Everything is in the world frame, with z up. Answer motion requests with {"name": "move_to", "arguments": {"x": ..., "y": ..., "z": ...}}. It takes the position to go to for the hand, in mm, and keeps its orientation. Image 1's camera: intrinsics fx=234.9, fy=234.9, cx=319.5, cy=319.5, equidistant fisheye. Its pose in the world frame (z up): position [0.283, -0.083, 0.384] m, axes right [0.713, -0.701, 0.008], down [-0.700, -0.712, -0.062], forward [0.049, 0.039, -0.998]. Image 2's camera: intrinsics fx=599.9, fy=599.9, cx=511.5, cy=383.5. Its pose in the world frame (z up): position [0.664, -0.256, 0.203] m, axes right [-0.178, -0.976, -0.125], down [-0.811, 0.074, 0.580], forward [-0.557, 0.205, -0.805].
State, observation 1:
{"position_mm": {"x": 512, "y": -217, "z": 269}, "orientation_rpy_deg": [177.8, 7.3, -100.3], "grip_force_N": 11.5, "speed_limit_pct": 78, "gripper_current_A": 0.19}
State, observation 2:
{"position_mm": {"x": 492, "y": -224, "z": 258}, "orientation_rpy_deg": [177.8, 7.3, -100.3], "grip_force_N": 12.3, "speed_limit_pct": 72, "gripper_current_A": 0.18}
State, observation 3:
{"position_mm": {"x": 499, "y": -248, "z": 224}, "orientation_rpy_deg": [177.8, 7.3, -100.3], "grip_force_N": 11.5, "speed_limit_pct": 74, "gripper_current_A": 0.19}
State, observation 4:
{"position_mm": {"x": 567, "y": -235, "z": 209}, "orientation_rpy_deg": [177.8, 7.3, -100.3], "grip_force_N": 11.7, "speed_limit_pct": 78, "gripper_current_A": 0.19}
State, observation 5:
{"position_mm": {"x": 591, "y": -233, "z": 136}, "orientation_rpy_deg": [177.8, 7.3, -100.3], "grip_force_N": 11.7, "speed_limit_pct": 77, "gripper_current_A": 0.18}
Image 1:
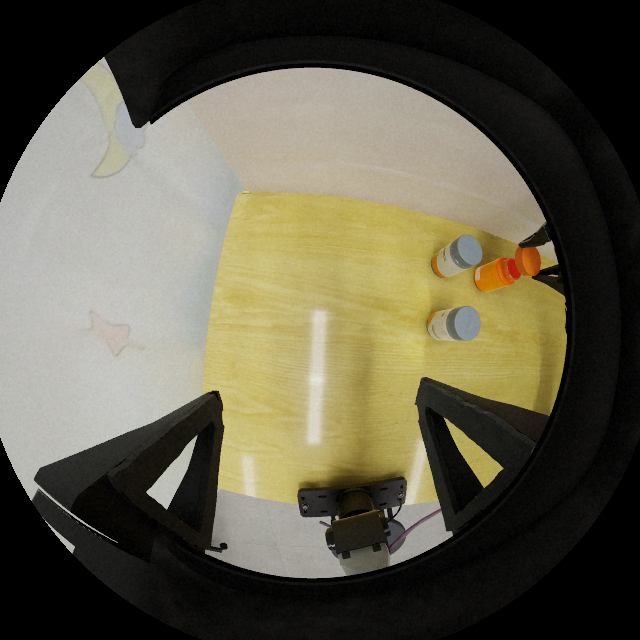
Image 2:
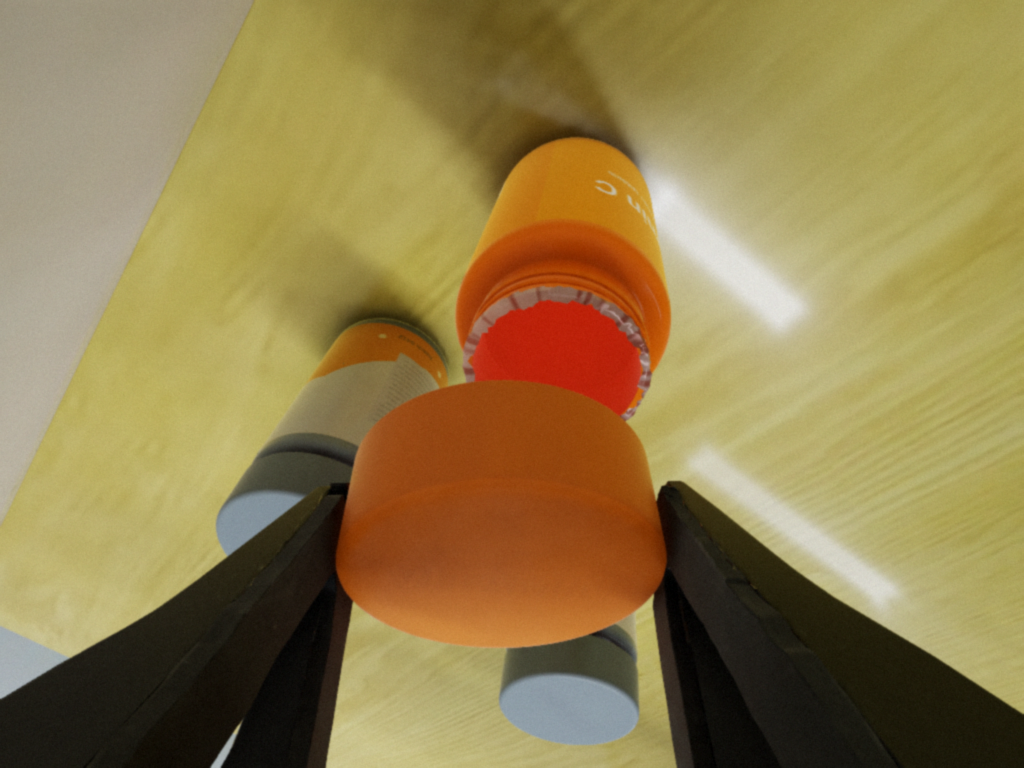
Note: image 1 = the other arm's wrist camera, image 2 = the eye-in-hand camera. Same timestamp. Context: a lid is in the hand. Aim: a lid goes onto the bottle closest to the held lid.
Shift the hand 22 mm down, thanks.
{"name": "move_to", "arguments": {"x": 591, "y": -233, "z": 114}}
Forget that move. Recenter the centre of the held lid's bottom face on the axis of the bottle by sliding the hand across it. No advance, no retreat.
{"name": "move_to", "arguments": {"x": 591, "y": -240, "z": 136}}
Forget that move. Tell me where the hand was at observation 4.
{"x": 567, "y": -235, "z": 209}
